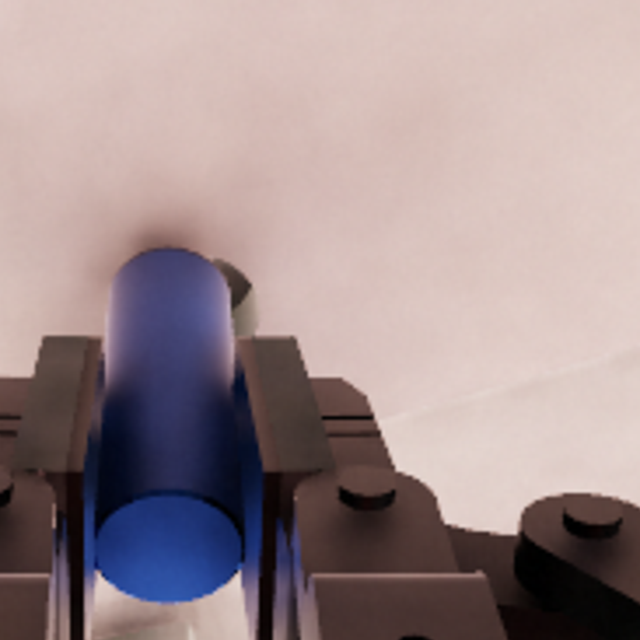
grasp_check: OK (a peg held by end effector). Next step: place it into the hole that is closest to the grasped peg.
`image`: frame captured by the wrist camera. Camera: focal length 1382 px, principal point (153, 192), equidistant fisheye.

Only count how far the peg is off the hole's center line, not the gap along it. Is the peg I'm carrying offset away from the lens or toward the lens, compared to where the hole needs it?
It's offset toward the lens.

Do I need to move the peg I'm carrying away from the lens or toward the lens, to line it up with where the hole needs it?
I need to move it away from the lens.

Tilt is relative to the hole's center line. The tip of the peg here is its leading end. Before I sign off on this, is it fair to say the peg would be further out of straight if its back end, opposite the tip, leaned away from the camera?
Yes

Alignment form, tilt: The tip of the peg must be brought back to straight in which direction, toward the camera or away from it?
The tip must be brought back 4° away from the camera.

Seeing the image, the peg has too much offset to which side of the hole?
The left
